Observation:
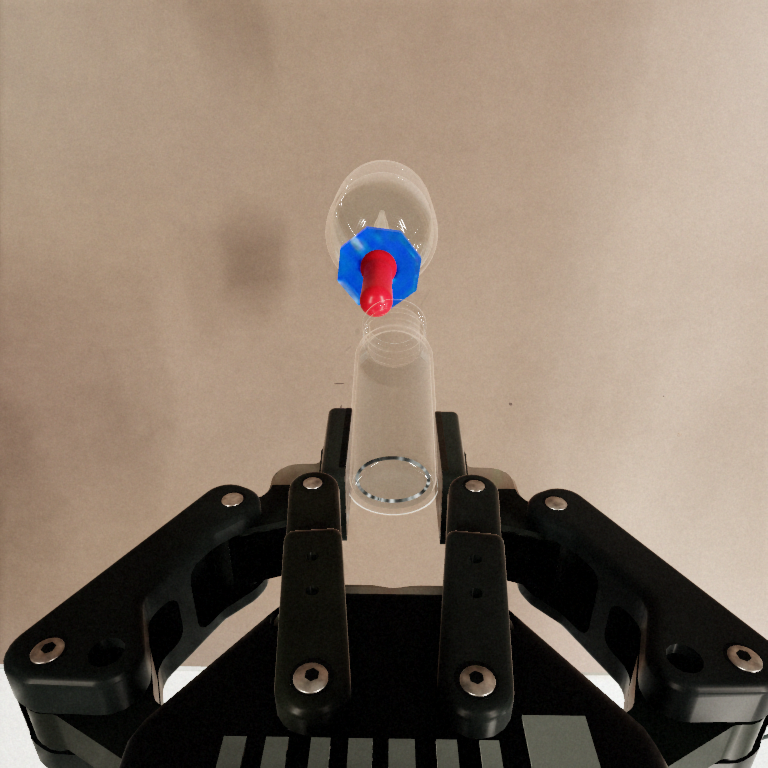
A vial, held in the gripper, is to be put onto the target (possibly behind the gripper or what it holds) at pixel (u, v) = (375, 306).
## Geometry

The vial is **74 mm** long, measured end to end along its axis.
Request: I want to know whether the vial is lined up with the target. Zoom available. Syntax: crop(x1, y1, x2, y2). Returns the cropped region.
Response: crop(340, 280, 450, 390)
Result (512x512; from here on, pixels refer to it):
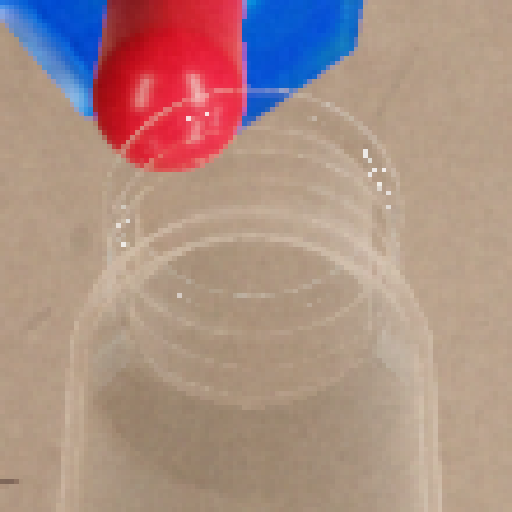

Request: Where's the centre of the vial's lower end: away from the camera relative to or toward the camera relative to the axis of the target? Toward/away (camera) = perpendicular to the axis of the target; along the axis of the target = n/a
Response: away

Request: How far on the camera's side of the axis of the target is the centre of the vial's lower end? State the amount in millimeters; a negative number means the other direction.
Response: -1.6

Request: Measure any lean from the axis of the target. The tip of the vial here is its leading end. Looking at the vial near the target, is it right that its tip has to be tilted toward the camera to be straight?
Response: No

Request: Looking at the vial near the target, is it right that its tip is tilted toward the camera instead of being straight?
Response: Yes
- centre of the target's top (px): (166, 122)
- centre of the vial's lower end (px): (253, 201)
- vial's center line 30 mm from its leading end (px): (250, 469)
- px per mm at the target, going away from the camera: 11.4
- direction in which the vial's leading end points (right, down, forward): [0.02, -0.70, 0.71]
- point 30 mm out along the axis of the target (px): (155, 288)
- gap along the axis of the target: 11.1 mm
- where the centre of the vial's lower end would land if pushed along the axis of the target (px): (253, 143)
